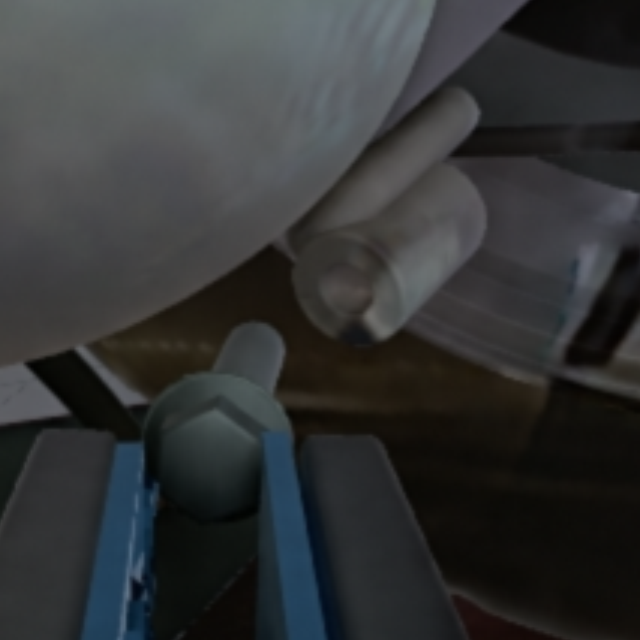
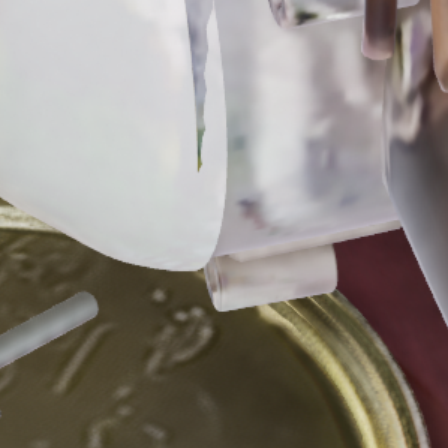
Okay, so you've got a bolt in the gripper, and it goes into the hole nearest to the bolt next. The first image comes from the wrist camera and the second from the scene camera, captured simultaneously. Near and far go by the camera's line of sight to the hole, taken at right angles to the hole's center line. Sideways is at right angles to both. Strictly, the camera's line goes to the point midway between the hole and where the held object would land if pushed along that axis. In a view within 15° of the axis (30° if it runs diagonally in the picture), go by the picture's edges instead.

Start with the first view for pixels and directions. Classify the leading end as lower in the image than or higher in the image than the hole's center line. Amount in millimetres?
Higher, 2.1 mm
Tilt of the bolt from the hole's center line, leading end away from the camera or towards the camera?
Away
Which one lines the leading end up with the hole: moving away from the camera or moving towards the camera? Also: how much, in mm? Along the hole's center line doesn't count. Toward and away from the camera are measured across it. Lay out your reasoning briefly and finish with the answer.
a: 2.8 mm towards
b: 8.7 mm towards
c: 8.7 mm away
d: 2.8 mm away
The first view: leading end at (255, 349), hole at (346, 291)
The second view: leading end at (90, 303), hole at (211, 277)
Let g be the gap along the axis, d the offset away from the first view's camera, and s the offset downward in the first view
s ≈ -2.1 mm
In the first view it looks 10.6 mm out along the axis: 0.61 g + 0.79 d + 0.01 s = 10.6
In the second view it looks 26.2 mm out along the axis: 0.98 g + 0.2 d + 0.06 s = 26.2
Solving: g = 28.6 mm, d = -8.7 mm
Answer: c
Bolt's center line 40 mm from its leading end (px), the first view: (207, 469)
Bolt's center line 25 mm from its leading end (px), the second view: (2, 350)
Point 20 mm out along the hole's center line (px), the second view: (122, 294)
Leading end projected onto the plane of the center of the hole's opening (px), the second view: (220, 278)
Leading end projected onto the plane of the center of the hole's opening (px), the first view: (377, 237)
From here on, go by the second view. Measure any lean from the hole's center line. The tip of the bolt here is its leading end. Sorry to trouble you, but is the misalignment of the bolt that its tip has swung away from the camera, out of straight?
Yes
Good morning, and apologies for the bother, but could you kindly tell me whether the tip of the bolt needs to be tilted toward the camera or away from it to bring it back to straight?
Toward
